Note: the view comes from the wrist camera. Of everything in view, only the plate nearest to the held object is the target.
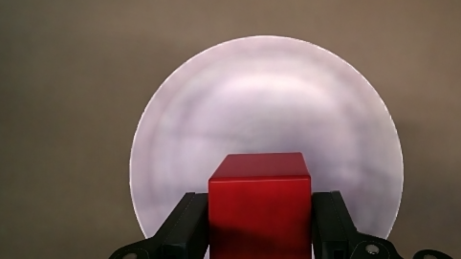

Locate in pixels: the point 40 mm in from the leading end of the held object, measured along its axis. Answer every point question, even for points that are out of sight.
[261, 219]
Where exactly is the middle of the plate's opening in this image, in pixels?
[265, 170]
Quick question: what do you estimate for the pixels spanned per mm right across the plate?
1.5
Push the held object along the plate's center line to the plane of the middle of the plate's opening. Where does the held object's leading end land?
[266, 186]
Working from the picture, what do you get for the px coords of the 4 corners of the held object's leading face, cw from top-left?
[226, 153], [301, 151], [303, 227], [227, 230]
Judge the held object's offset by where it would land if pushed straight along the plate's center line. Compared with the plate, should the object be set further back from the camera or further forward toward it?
Further forward
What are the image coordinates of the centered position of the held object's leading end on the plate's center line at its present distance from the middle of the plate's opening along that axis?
[263, 174]
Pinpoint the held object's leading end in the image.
[265, 191]
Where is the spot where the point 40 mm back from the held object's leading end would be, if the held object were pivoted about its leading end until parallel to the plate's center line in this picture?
[257, 219]
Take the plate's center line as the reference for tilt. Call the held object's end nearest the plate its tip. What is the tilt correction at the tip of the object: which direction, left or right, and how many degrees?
Right, 3°
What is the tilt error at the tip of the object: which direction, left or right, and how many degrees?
Left, 3°
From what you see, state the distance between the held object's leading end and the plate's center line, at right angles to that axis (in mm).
10.6 mm
